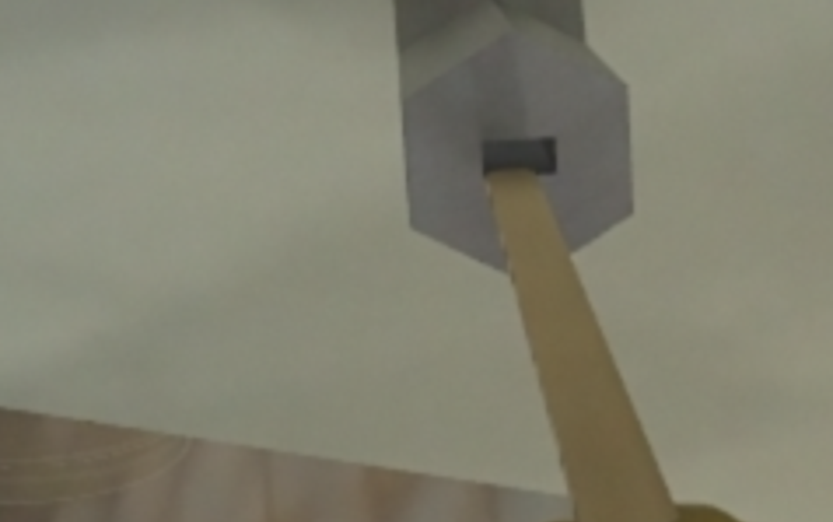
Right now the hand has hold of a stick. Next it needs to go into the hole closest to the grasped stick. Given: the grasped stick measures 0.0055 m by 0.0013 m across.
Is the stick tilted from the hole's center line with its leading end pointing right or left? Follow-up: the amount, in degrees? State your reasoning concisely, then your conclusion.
Leading end at [509, 175]
50 mm back along its center line: [536, 254]
If it were straight, that would be at [539, 253]
The difference has a component of 3.5 px left
At about 10.9 px/mm, that's 3.5 / 10.9 = 0.3 mm
Its rear end leans asin(0.3 / 50) = 0° that way
Answer: 0 degrees
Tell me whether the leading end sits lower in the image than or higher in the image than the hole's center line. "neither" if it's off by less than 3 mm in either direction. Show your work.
Leading end at [509, 175], hole at [519, 157]
Gap along the axis ≈ 1.4 mm
Pushed straight in, it lands at [508, 173]
Its miss has a component of 16.1 px toward the bottom of the picture
Scale that way ≈ 8.78 px/mm
Offset = 16.1 / 8.78 = 1.8 mm
Answer: neither
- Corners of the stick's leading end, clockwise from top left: [488, 171], [530, 168], [530, 179], [488, 182]
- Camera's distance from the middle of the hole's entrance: 26.4 cm
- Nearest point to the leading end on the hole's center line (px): [520, 159]
